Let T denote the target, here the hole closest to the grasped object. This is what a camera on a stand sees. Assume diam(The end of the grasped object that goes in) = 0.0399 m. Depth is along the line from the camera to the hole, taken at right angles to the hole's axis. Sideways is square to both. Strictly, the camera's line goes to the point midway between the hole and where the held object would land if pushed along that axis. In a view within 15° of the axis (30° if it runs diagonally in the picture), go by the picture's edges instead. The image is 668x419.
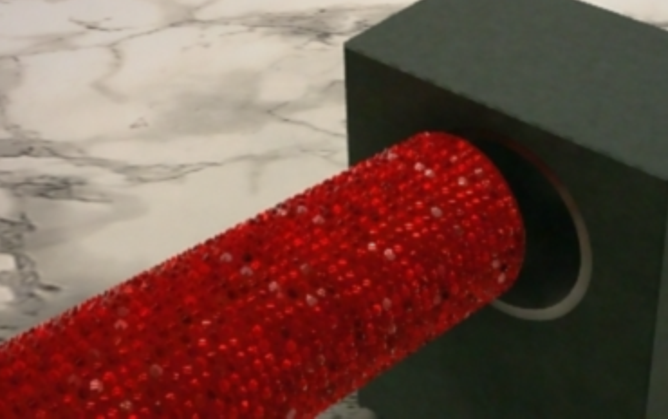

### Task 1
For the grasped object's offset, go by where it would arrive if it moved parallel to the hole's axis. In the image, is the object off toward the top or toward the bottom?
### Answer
Top
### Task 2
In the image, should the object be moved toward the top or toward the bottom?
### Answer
Bottom
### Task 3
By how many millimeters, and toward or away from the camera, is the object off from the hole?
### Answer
2.7 mm away from the camera.
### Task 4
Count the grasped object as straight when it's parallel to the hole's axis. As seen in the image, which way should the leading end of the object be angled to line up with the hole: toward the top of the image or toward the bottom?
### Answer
top
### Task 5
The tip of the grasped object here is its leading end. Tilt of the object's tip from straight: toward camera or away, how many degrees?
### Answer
Toward, 3.1°
